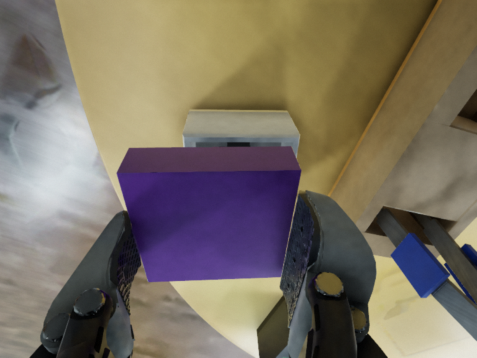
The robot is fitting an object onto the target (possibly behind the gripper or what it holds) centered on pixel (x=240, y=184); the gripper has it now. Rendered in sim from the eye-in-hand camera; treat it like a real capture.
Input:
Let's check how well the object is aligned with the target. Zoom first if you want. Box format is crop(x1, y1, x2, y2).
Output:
crop(40, 0, 320, 280)
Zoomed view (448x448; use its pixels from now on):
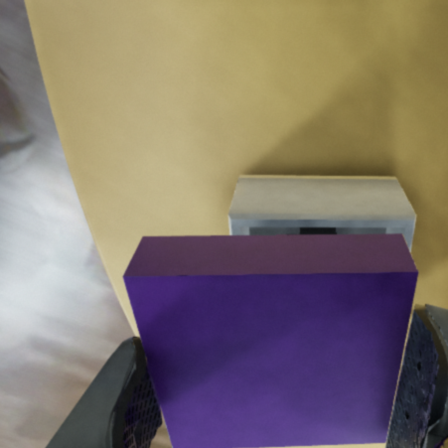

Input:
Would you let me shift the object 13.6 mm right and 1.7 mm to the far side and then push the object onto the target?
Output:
No. Tilt the object's back end 3° to the near side, pivoting on its leading end. Then make that move, and push it straight on.
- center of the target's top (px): (320, 295)
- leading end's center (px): (278, 330)
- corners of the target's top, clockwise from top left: (227, 216), (417, 218), (394, 357), (240, 359)
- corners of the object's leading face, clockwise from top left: (142, 235), (403, 233), (377, 399), (183, 405)
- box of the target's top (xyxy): [227, 216, 417, 359]
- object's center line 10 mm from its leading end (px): (278, 354)
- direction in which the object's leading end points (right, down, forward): [-0.06, -0.60, 0.80]

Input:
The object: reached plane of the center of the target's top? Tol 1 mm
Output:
no
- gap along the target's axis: 20.2 mm
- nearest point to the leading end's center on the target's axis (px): (324, 333)
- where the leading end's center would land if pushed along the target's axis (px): (280, 292)
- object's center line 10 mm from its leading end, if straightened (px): (277, 353)
